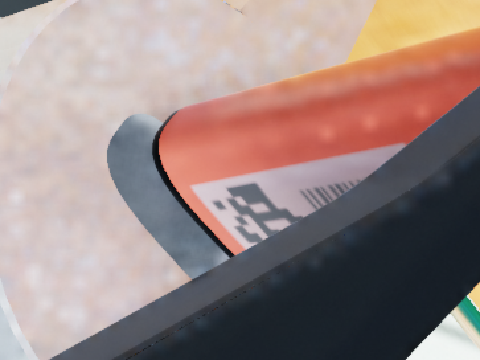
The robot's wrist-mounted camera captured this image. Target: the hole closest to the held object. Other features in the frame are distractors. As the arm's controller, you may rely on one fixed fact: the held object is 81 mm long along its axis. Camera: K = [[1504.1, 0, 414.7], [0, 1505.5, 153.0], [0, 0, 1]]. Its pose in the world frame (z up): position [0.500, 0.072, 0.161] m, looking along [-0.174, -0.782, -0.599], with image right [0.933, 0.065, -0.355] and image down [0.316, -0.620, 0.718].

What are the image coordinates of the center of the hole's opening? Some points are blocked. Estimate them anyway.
[186, 208]
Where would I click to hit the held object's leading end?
[232, 200]
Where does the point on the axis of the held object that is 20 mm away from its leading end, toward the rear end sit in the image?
[345, 179]
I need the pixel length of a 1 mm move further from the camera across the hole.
6.5
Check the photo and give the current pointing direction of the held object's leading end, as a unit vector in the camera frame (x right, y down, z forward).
[-0.67, 0.13, 0.73]
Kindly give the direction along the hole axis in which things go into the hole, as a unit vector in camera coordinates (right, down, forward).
[-0.76, 0.15, 0.63]
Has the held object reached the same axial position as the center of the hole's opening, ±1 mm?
no
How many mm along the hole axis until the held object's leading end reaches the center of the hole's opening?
7.2 mm
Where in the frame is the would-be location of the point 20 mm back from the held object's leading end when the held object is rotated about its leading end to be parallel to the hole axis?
[363, 176]
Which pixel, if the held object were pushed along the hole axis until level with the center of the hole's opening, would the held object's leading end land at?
[190, 208]
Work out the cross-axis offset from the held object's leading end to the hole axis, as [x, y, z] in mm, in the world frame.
[-0.2, 0.3, 0.4]
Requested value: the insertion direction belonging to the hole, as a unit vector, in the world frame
[-0.77, -0.63, 0.00]
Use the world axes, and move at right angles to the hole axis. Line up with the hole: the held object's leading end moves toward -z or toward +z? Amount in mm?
+z, 0.4 mm
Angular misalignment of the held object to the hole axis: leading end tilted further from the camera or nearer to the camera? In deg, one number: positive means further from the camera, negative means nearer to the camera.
8
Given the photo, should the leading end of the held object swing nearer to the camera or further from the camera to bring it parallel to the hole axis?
nearer
